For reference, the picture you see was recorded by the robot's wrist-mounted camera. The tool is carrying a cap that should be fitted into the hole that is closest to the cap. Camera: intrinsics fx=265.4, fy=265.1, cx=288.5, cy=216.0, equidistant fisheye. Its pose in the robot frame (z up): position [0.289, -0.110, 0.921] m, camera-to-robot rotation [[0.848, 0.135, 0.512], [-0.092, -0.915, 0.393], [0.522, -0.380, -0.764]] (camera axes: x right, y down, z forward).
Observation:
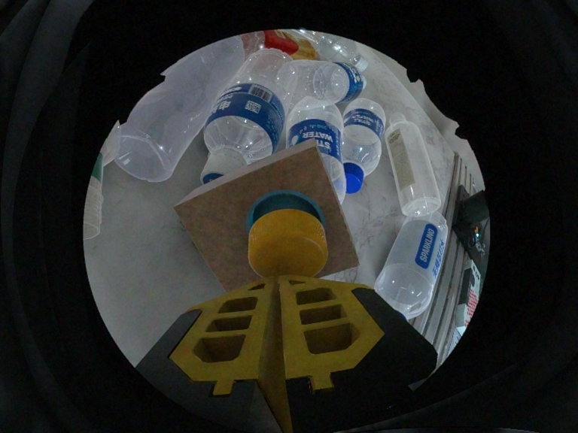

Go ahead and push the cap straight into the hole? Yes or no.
No. Tilt the cap's rear end 10° left and 13° toward the camera, pivoting on its leading end. Shift the cap 2 mm left and 2 mm away from the camera. Then push it straight in.
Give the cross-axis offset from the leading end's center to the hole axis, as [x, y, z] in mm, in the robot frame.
[-0.9, -1.1, -2.5]
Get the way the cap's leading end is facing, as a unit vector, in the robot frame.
[0.27, 0.88, -0.38]
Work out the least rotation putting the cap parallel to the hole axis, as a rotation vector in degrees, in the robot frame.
[-9, -3, -13]
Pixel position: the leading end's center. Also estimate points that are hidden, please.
[287, 238]
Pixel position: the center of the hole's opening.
[285, 227]
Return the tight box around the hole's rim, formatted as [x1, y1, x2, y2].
[249, 193, 321, 258]
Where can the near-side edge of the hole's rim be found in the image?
[291, 194]
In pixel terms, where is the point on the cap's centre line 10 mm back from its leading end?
[288, 257]
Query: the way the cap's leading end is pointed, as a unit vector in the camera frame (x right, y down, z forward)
[-0.05, -0.63, 0.78]
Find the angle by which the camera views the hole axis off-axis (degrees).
27°
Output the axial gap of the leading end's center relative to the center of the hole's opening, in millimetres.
14 mm
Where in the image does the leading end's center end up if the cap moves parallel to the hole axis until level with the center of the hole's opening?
[289, 224]
